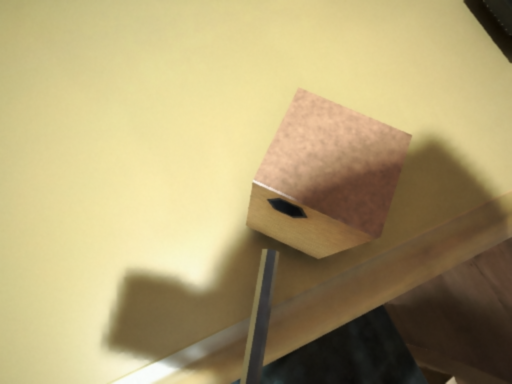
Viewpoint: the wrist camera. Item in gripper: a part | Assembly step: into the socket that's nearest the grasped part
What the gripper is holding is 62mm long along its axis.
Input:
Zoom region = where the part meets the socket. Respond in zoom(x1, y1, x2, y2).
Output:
zoom(110, 94, 400, 384)
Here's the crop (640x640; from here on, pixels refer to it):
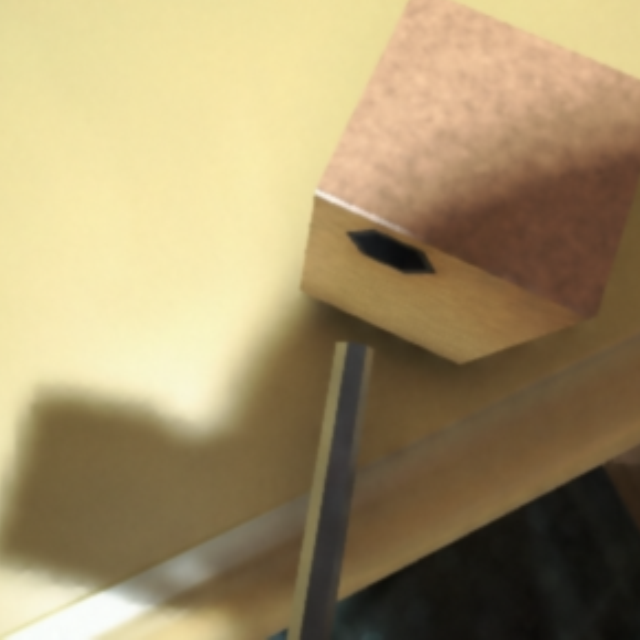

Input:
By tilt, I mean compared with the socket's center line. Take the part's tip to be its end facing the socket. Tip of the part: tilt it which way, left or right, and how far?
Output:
14° to the right

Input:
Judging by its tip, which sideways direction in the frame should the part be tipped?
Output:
Right

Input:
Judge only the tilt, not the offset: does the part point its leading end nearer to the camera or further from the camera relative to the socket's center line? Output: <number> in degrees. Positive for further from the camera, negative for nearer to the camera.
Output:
+1

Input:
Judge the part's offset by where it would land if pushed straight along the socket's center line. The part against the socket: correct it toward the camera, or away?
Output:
away

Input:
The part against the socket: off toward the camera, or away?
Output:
toward the camera
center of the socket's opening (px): [390, 253]
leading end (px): [355, 345]
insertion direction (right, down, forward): [0.41, -0.86, 0.31]
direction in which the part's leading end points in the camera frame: [0.18, -0.92, 0.34]
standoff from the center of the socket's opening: 13 mm
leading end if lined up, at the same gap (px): [349, 349]
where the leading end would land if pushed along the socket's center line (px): [398, 245]
